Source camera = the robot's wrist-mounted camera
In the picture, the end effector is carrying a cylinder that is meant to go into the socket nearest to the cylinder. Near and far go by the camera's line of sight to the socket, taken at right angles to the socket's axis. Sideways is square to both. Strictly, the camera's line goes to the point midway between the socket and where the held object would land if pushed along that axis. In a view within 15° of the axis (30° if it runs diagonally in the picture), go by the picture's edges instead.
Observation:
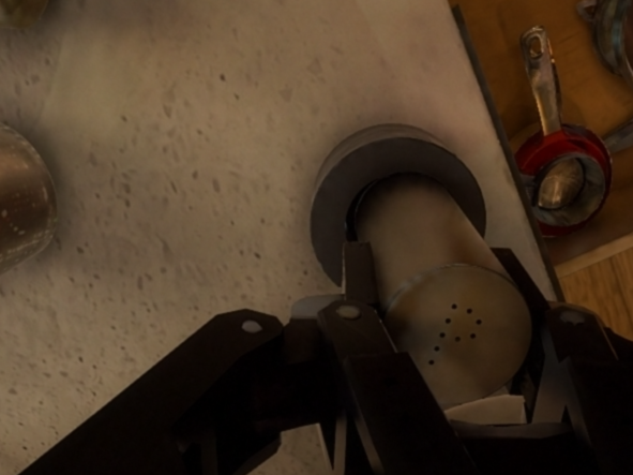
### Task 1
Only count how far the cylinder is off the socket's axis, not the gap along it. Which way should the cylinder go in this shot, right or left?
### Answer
It should go left.
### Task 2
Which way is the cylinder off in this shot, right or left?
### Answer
It's off to the right.
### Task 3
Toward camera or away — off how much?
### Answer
1.8 mm toward the camera.
